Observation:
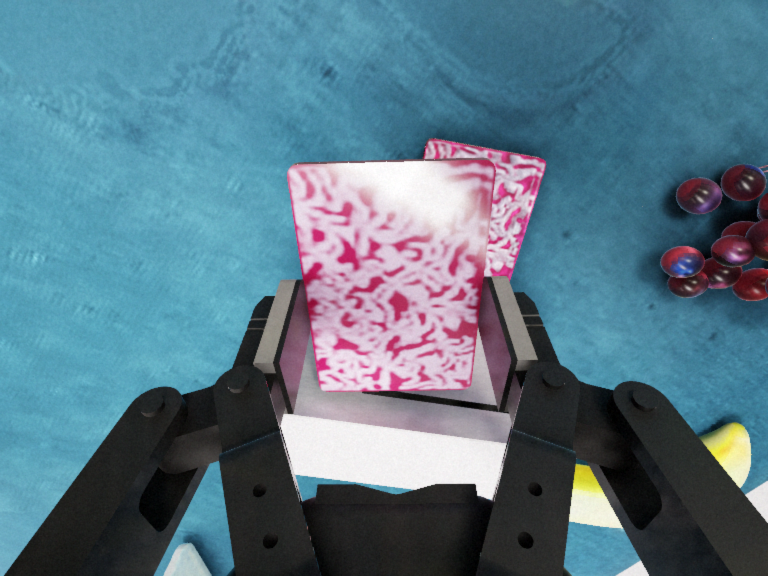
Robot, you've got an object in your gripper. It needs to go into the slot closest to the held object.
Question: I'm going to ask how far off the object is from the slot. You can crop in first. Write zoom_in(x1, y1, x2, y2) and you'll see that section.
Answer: zoom_in(170, 60, 560, 450)
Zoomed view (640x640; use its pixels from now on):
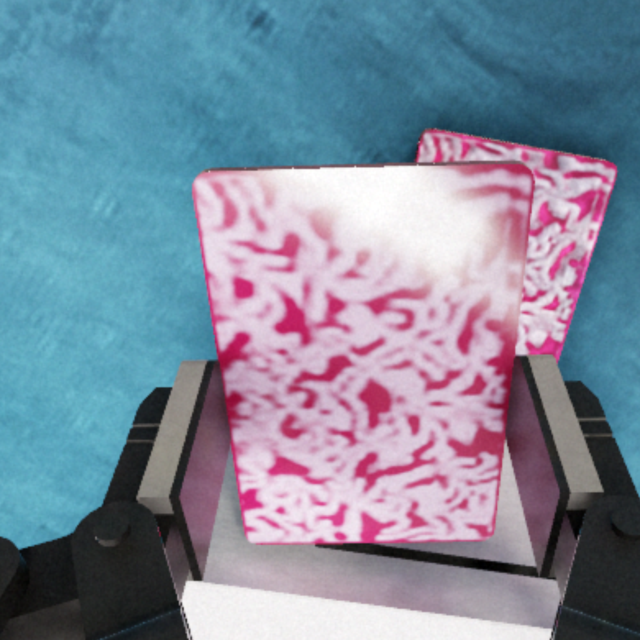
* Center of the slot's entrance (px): (452, 560)
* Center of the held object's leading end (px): (369, 539)
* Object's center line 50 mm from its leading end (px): (365, 359)
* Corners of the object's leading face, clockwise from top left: (250, 537), (488, 534), (490, 541), (249, 544)
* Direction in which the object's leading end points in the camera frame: [0.03, 0.84, 0.54]
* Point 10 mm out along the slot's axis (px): (461, 528)
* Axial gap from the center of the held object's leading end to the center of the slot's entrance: 8.4 mm
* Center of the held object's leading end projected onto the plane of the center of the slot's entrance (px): (363, 567)
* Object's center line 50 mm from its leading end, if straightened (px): (411, 346)

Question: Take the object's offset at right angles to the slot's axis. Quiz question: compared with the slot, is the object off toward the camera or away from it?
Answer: Toward it

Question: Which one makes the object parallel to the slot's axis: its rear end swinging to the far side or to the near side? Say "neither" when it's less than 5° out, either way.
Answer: Far side

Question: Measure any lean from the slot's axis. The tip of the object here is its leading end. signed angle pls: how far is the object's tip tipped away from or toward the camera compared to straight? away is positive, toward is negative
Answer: +10.9°

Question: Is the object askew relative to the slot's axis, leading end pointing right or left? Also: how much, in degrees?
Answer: Right, 8.8°

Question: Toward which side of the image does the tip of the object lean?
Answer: Right

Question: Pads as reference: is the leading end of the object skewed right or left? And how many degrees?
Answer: Right, 0.1°

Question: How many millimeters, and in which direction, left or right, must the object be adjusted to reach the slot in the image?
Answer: 21.0 mm, right

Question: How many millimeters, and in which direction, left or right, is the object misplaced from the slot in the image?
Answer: 21.0 mm, left
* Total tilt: 14.0°
